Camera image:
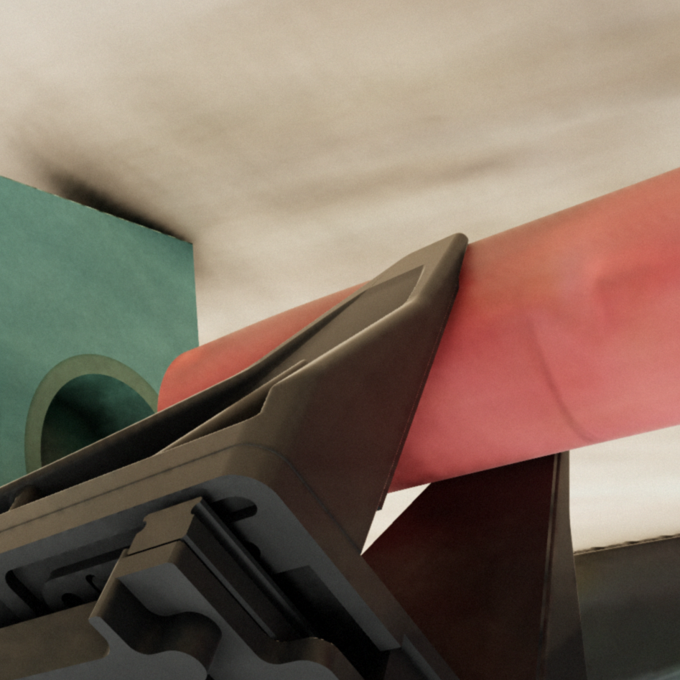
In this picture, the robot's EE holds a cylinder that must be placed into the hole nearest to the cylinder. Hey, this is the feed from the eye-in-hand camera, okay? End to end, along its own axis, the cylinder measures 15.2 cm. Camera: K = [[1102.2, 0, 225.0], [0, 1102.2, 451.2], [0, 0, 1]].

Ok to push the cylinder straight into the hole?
No. Swing the cylinder's tail end 2° down in the image and 3° closer to the camera, pivoting on its leading end. Then slide it straight in.

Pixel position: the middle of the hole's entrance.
(111, 467)

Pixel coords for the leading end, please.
(215, 439)

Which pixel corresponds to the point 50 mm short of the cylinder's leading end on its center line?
(423, 377)

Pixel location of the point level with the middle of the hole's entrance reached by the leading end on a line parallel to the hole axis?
(106, 467)

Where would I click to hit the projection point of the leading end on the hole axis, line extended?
(221, 440)

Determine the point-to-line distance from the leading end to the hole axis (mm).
1.8 mm
